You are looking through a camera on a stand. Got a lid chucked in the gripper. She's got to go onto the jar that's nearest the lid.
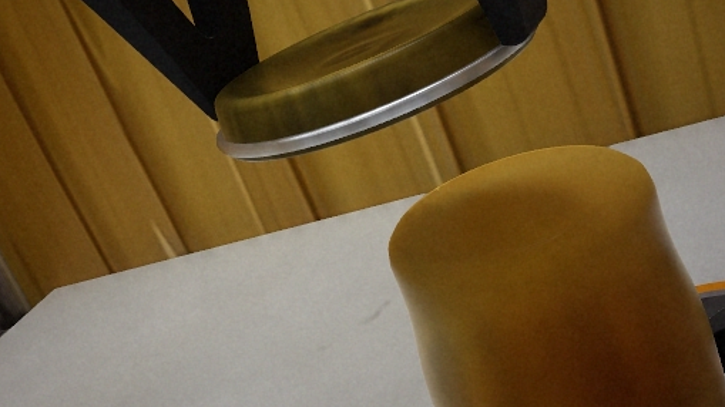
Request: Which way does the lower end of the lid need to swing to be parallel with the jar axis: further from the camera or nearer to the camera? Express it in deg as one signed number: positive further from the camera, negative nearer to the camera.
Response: -1
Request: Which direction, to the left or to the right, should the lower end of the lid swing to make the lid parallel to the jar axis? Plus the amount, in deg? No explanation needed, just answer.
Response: 1 degree left
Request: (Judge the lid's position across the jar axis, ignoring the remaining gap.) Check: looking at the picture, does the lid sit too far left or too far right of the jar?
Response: Too far left
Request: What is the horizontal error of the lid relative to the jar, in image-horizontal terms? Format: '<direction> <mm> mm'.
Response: left 15.5 mm
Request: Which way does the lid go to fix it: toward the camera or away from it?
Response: Away from the camera, 8.6 mm.
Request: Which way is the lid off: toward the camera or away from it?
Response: Toward the camera, 8.6 mm.
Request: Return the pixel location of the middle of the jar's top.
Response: (507, 196)
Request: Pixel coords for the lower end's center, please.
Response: (377, 86)
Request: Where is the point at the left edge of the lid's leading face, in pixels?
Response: (225, 146)
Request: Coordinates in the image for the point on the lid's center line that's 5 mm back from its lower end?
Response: (366, 60)
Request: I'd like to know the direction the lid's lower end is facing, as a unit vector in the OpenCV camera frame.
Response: [0.38, 0.88, 0.28]
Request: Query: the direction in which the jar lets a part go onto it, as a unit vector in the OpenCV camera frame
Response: [0.36, 0.89, 0.27]
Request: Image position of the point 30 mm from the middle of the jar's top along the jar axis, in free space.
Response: (457, 51)
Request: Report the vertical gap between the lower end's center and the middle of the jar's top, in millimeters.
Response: 30.8
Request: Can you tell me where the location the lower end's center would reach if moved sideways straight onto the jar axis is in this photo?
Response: (456, 46)
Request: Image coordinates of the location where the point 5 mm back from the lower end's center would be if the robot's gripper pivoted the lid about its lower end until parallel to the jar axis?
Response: (367, 59)
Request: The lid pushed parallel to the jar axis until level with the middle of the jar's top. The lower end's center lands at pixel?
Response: (435, 239)
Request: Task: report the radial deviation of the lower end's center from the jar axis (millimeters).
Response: 17.7
